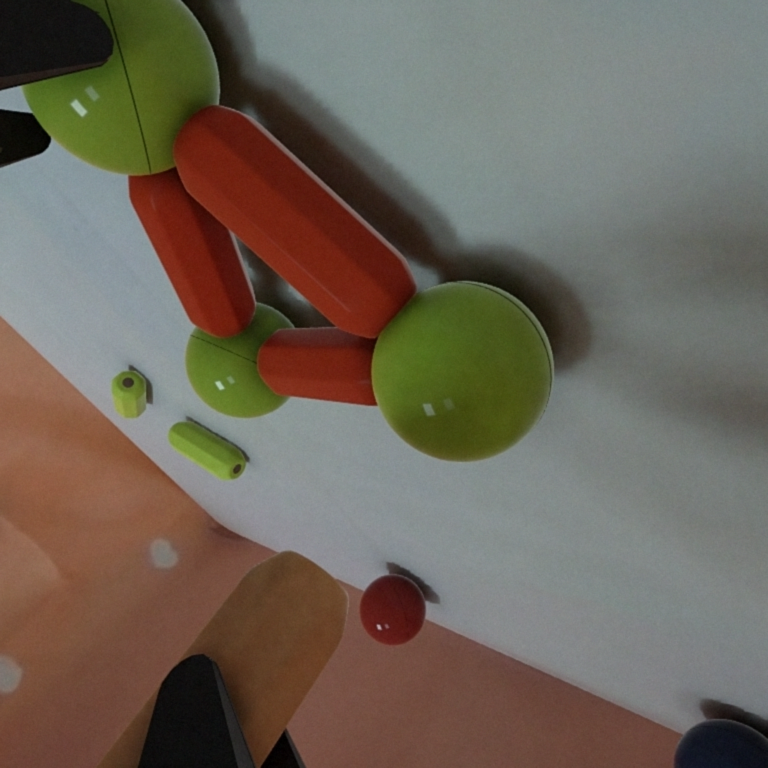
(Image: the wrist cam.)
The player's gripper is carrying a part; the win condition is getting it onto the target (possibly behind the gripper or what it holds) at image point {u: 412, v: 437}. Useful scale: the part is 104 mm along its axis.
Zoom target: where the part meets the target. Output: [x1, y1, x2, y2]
[230, 340, 570, 680]
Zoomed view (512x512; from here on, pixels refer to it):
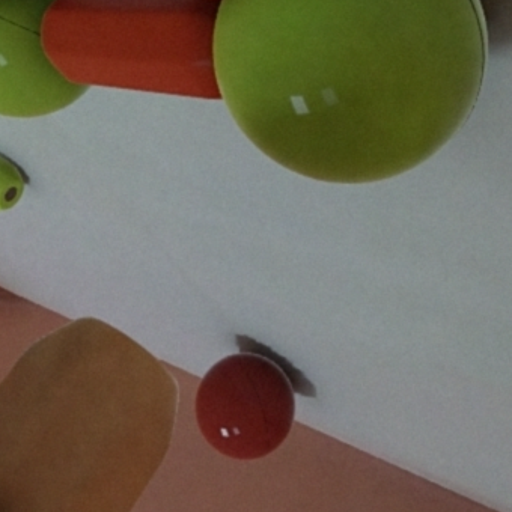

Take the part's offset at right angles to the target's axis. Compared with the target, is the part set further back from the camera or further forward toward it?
Further back

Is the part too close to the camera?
No.

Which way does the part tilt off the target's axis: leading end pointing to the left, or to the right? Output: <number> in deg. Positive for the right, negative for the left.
-1

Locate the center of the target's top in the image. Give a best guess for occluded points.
[274, 146]

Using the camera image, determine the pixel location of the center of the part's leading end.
[263, 166]

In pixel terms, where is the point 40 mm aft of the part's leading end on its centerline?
[51, 466]

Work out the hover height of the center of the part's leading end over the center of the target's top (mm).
2.3 mm

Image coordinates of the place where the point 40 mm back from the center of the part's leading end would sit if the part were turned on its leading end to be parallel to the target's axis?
[43, 461]

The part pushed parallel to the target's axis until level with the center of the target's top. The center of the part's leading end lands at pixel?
[273, 152]

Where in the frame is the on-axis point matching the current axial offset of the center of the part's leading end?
[264, 160]
